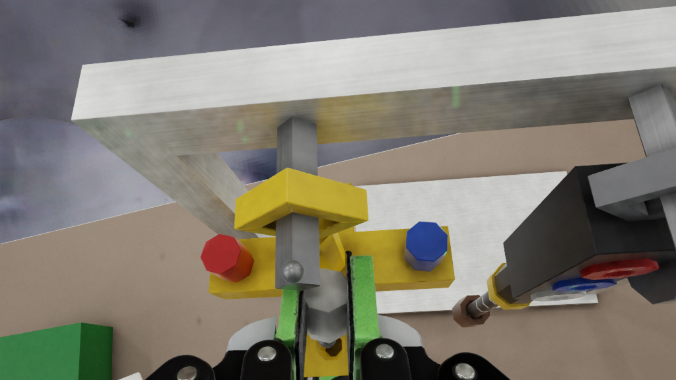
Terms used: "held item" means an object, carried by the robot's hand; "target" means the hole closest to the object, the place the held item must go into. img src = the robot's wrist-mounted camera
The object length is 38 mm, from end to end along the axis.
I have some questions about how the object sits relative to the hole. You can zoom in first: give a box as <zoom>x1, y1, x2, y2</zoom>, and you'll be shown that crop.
<zoom>280, 280, 380, 380</zoom>
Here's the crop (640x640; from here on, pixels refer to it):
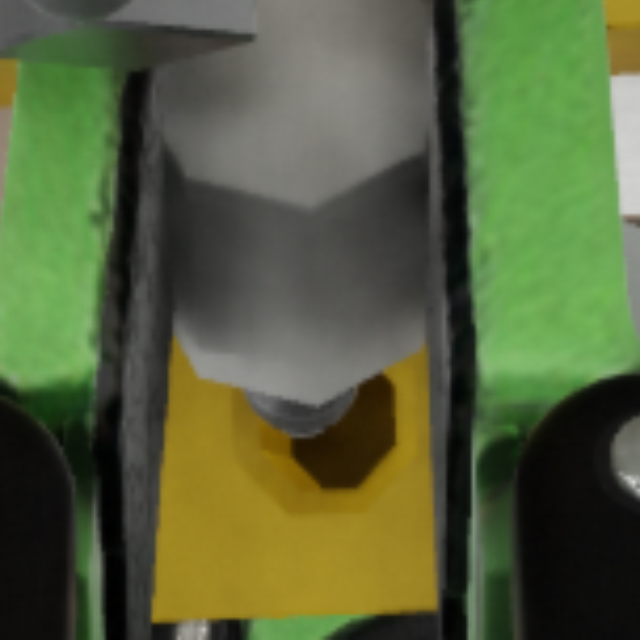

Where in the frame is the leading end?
[301, 409]

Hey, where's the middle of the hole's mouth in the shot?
[324, 416]

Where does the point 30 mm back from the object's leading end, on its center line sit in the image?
[294, 142]

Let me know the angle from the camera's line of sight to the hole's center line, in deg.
7 deg

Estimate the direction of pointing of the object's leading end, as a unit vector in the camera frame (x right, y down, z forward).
[0.00, 0.71, 0.70]

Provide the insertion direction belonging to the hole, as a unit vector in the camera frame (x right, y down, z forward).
[0.10, 0.36, 0.93]

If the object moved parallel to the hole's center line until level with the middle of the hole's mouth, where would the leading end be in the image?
[331, 420]

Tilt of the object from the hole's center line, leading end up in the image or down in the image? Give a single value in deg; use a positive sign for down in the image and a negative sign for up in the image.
24

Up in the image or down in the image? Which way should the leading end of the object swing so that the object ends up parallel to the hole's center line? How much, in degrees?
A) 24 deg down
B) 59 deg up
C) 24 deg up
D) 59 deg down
C
